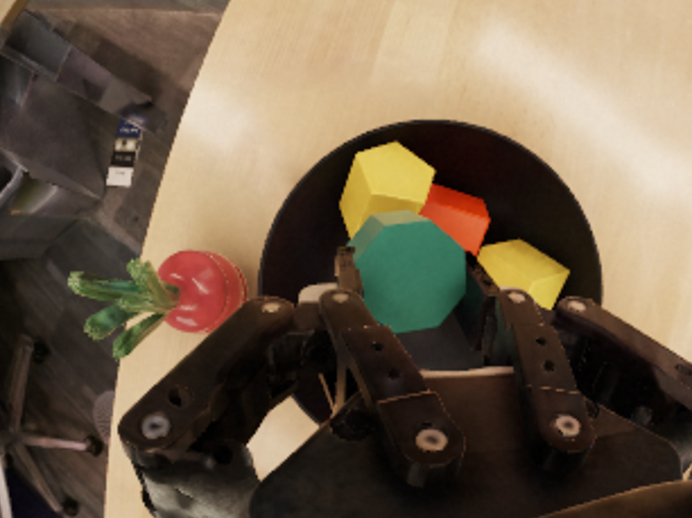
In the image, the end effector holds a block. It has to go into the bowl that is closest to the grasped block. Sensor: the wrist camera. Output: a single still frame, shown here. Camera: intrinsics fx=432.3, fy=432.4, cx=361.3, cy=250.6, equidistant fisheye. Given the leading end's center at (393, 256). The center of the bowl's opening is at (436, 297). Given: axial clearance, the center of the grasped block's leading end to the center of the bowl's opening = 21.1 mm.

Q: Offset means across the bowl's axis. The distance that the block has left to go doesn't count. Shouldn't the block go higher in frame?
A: No
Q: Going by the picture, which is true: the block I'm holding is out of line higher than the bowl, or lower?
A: higher
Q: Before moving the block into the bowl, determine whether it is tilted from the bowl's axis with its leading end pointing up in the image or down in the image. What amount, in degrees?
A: Up, 12°
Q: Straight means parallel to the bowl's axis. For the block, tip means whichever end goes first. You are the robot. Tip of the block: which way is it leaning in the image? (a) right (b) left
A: b
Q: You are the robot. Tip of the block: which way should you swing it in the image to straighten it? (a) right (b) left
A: a
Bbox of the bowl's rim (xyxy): [261, 123, 599, 462]
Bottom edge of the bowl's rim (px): (431, 462)
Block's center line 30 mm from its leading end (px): (408, 273)
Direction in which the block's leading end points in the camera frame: [-0.11, -0.18, 0.98]
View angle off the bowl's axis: 7°
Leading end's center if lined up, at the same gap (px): (440, 301)
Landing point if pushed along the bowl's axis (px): (393, 257)
